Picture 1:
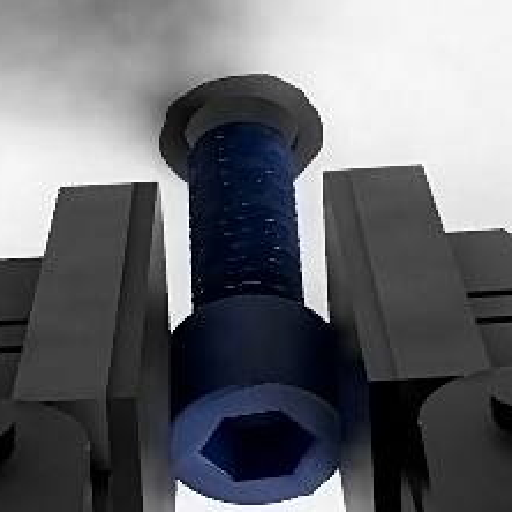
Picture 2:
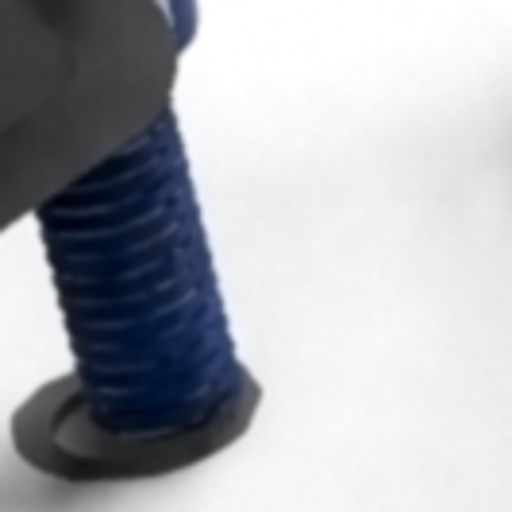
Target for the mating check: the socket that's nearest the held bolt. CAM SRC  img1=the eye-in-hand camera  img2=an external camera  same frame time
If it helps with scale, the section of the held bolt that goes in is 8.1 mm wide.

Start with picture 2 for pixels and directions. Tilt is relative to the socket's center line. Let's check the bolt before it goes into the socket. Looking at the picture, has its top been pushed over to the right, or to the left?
Left
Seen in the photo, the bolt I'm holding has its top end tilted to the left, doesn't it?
Yes
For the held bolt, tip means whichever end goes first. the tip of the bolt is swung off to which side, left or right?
right
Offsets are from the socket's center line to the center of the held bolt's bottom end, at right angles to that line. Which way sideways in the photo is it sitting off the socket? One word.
right
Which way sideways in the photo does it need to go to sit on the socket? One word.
left
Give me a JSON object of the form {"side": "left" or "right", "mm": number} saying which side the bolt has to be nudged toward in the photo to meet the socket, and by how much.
{"side": "left", "mm": 2}
